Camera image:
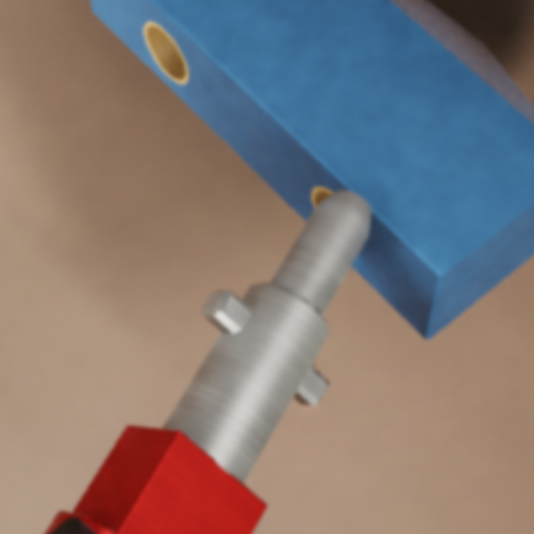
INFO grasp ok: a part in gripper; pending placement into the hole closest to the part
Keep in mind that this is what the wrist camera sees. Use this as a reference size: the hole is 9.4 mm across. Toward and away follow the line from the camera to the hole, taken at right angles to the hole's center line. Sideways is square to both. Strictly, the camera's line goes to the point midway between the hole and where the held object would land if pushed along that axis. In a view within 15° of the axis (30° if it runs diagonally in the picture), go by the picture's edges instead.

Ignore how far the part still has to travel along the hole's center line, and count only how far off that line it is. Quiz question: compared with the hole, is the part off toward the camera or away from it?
Toward it
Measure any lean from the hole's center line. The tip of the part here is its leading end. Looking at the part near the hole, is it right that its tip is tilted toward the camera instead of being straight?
No
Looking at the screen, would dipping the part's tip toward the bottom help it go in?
Yes
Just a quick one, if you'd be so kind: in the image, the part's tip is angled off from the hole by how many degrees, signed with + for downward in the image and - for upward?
-20.6°
